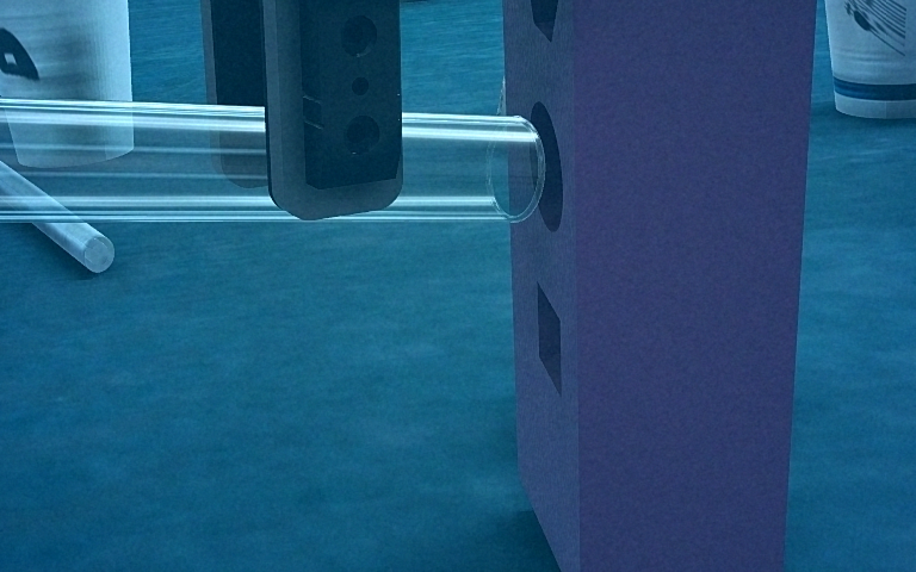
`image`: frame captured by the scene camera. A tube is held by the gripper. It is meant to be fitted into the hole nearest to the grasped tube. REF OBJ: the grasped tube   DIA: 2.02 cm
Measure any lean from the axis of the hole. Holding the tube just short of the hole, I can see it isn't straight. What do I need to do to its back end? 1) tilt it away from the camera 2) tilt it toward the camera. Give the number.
1
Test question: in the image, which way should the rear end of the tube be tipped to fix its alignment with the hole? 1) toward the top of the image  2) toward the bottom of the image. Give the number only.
2
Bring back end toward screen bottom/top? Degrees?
Toward screen bottom, 7°
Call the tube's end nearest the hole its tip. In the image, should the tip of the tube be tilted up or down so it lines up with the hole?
up
